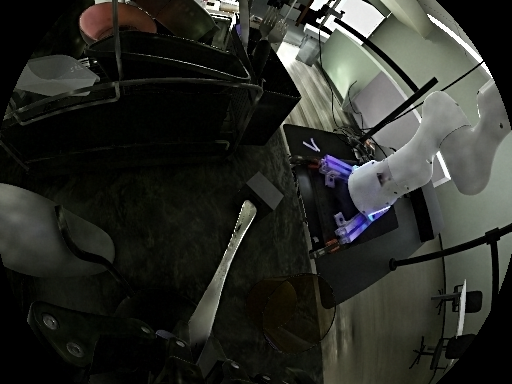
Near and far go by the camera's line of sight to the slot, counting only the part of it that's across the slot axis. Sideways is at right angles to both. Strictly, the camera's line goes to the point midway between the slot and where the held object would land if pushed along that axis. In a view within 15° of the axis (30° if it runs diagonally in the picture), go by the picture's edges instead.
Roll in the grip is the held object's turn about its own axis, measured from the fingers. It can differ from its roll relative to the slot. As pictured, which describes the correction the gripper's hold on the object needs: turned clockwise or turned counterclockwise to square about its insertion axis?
It needs to be turned counterclockwise.
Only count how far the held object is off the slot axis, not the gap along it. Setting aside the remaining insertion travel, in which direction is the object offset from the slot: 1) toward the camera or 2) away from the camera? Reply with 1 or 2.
1
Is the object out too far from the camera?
No
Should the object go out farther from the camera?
Yes
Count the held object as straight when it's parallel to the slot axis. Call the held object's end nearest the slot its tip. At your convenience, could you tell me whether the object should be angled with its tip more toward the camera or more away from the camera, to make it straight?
Toward
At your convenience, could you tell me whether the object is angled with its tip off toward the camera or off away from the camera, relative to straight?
Away
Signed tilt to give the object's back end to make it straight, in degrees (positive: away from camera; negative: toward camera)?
+12°
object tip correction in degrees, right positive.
11
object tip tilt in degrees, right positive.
-11
